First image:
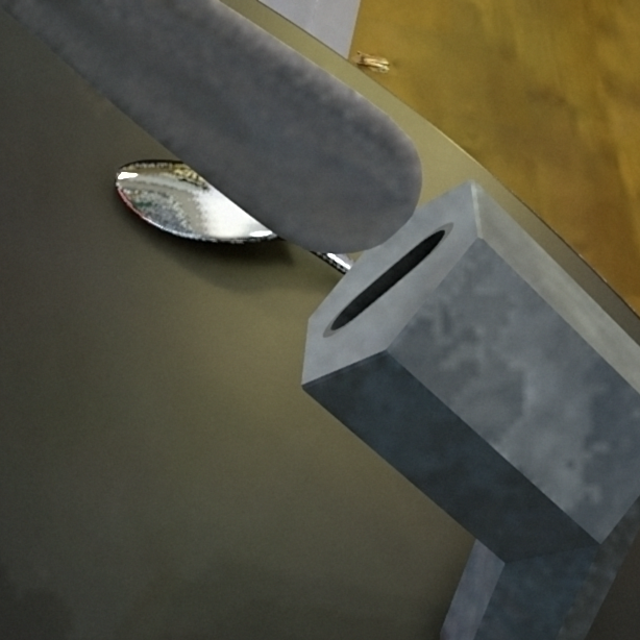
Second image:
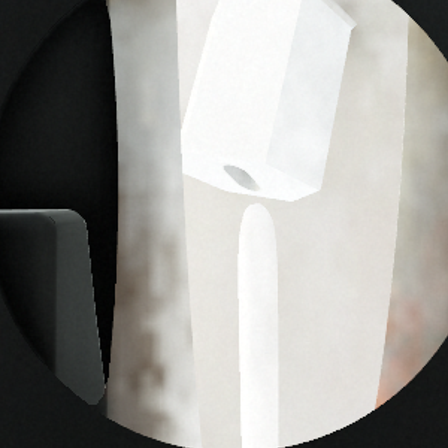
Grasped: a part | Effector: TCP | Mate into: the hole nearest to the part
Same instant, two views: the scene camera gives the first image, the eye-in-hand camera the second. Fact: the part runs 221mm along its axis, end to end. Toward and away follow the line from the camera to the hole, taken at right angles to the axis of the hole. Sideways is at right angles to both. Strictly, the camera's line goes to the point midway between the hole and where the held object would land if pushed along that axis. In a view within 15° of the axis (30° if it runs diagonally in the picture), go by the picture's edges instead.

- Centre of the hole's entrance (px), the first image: [386, 281]
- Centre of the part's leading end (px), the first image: [399, 227]
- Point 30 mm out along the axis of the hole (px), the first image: [227, 133]
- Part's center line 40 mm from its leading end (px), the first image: [148, 43]
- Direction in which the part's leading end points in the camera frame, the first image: [0.73, 0.45, 0.52]
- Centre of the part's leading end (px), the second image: [258, 204]
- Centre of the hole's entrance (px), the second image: [242, 179]
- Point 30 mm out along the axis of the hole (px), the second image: [213, 305]
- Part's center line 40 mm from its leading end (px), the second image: [260, 406]
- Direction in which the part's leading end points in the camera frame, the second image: [-0.02, -0.96, 0.27]
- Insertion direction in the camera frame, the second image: [0.21, -0.94, 0.27]
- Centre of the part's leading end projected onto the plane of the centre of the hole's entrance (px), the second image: [265, 171]
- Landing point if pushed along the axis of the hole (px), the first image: [438, 264]
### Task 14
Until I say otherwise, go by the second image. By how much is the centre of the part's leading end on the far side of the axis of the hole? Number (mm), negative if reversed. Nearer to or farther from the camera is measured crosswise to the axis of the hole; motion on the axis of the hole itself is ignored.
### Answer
-11.5
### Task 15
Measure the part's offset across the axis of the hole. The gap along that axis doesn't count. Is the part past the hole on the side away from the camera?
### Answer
No
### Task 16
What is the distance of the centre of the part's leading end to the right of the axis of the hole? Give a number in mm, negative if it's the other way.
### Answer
+4.8
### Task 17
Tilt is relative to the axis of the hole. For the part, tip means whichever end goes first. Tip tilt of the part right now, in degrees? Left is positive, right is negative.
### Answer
+13°
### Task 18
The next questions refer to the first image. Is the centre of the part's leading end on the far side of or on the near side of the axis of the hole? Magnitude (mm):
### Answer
Near side, 10.7 mm
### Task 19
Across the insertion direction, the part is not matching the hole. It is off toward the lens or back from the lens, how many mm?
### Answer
Toward the lens, 10.7 mm.
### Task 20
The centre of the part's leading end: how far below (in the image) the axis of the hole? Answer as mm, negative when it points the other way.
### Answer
-6.4
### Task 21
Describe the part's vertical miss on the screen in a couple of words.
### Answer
Too far up
